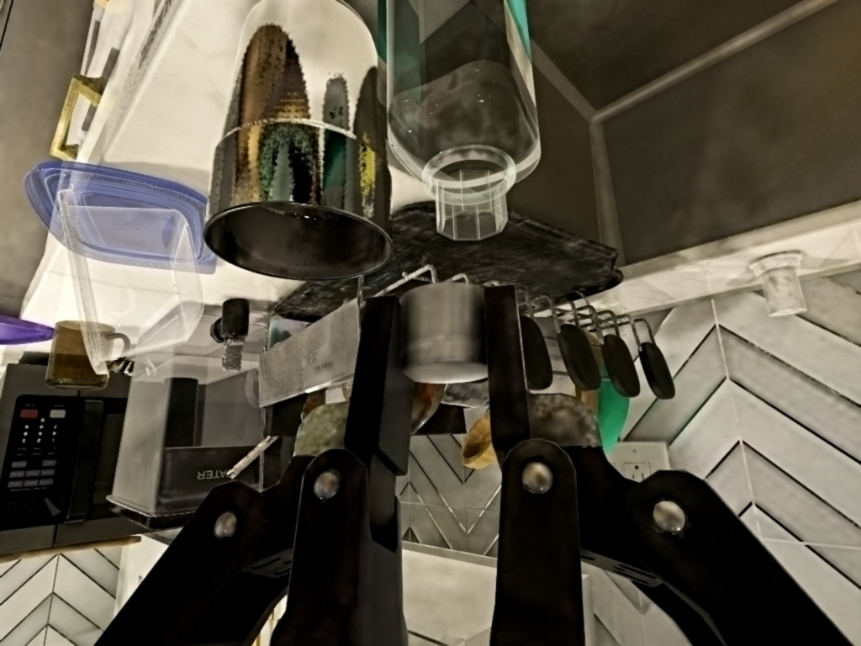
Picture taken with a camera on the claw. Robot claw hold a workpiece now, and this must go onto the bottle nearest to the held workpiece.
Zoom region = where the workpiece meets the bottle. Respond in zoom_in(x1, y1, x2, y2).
zoom_in(260, 140, 560, 440)
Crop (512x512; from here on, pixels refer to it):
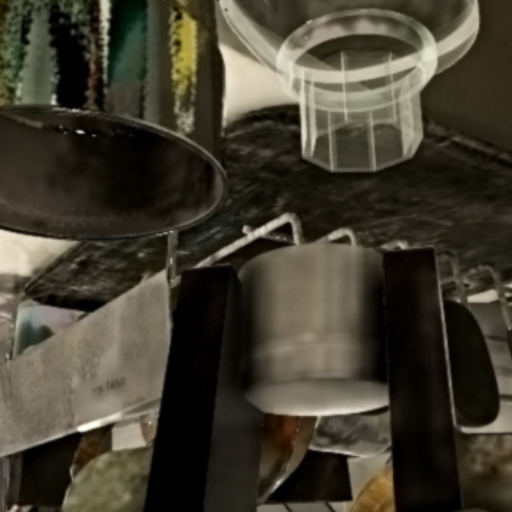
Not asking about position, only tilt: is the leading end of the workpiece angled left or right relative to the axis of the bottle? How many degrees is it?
0 degrees
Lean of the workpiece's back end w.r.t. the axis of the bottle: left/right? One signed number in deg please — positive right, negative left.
0
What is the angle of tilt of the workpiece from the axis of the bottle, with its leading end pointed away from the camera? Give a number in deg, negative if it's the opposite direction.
+5
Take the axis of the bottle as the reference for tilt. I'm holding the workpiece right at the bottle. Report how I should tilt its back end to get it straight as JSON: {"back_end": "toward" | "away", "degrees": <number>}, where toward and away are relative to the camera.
{"back_end": "away", "degrees": 5}
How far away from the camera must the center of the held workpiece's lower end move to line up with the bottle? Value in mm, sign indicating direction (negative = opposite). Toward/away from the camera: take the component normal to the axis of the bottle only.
-4
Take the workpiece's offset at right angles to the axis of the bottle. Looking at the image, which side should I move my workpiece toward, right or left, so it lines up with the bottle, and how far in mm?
Right, 8 mm
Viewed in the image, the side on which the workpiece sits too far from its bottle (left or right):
Left
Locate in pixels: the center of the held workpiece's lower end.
(316, 274)
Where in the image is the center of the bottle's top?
(361, 147)
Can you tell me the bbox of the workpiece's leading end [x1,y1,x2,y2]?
[238, 241, 394, 302]
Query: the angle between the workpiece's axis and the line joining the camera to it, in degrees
68 degrees
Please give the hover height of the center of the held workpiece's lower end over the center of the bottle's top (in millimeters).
18 mm
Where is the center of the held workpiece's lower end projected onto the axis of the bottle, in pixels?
(368, 263)
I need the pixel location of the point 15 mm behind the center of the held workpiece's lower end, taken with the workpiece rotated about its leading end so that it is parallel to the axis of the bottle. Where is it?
(320, 374)
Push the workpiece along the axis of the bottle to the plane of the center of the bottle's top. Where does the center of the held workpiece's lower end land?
(311, 163)
